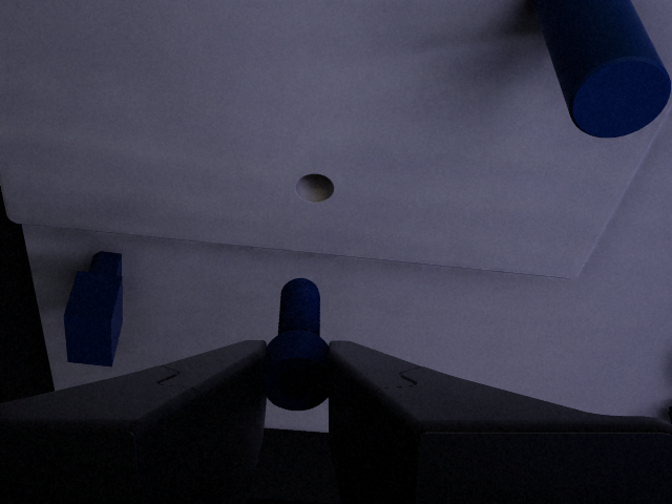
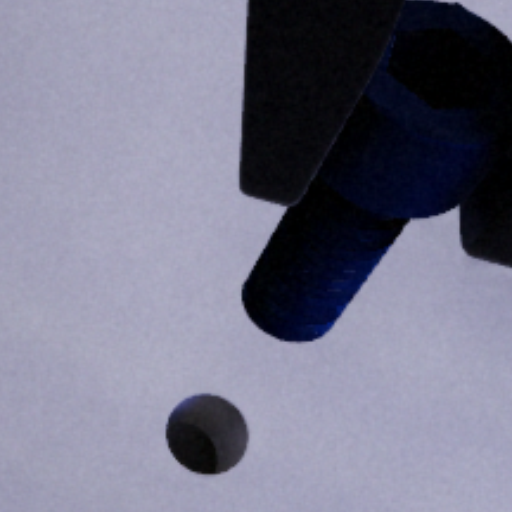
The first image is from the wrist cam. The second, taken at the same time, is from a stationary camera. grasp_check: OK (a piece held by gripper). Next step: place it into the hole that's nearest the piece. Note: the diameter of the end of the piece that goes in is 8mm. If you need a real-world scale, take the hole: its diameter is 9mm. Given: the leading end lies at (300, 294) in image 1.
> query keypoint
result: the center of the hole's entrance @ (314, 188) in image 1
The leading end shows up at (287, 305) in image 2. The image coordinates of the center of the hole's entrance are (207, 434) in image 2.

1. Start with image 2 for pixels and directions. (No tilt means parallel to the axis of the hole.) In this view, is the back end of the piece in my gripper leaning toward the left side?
No
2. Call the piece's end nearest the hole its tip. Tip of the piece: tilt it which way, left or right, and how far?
4.8° to the right
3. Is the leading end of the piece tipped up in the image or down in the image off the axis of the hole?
Down
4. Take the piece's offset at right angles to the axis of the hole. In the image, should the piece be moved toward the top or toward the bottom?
Bottom
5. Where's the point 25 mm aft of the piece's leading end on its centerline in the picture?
(418, 103)
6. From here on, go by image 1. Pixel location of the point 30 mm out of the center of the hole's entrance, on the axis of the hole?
(312, 282)
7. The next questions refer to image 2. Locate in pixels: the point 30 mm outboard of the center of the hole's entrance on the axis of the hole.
(285, 362)
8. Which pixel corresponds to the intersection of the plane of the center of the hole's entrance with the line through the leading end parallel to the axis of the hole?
(193, 404)
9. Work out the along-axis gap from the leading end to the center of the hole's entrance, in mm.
35.9 mm
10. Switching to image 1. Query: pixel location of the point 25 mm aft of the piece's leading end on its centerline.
(297, 372)
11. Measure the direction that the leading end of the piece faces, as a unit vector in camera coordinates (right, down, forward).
[-0.02, -0.52, 0.86]
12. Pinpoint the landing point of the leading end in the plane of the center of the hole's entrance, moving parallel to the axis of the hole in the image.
(305, 179)
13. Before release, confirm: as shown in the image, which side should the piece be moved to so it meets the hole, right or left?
Right
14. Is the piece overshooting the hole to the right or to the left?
left
